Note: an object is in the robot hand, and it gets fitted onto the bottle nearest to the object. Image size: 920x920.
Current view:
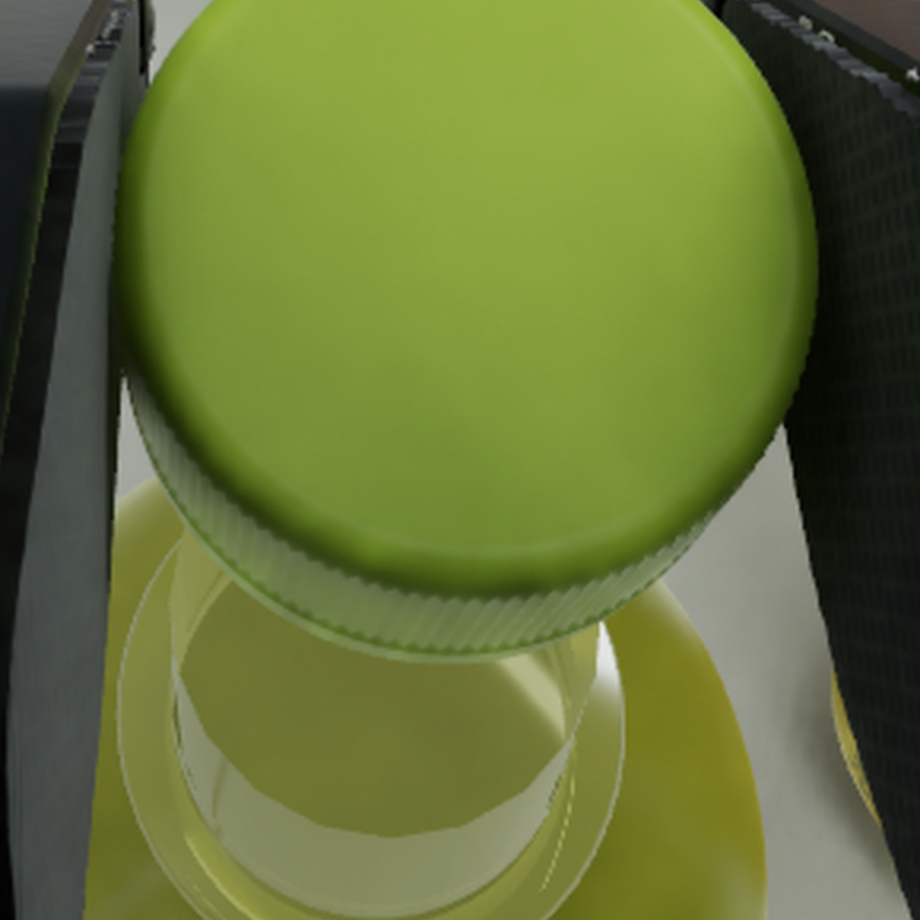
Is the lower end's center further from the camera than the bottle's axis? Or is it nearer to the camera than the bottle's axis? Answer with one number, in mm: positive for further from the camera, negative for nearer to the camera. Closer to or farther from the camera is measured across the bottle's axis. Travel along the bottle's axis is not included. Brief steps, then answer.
Lower end at (435, 330), bottle at (386, 601)
Gap along the axis ≈ 26.8 mm
Pushed straight on, it lands at (404, 546)
Its miss has a component of 57.0 px further from the camera
Scale that way ≈ 17.8 px/mm
Offset = 57.0 / 17.8 = 3.2 mm
Final answer: +3.2

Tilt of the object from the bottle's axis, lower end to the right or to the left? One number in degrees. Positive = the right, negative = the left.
-2

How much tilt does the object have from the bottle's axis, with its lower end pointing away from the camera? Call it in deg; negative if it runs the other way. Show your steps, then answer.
If it were straight, the object would be seen about 27° from end-on
It's seen about 15° from end-on
Its tail end leans 27 - 15 = 12° nearer to the camera, so its lower end points further from the camera
Final answer: +12

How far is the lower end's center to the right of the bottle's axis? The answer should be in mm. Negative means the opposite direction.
+0.6

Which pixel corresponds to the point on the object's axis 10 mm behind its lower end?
(452, 269)

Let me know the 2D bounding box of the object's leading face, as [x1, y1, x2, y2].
[126, 42, 741, 664]

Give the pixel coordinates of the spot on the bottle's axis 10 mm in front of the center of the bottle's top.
(395, 531)

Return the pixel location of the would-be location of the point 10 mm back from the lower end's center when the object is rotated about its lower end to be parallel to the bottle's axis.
(449, 225)
